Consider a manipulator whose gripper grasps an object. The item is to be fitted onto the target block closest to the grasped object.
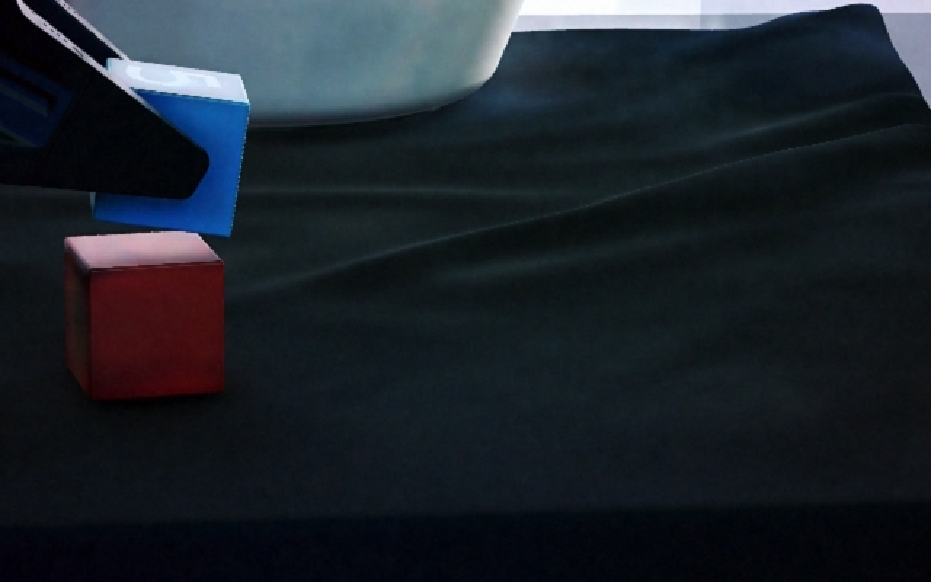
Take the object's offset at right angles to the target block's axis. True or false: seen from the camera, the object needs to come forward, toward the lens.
False

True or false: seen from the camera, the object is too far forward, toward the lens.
True

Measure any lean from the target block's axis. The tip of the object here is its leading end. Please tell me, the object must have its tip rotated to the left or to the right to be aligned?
To the right.

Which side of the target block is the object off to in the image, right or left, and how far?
Right, 3.3 mm

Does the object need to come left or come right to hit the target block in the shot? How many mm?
Left, 3.3 mm

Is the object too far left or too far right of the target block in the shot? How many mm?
Right, 3.3 mm
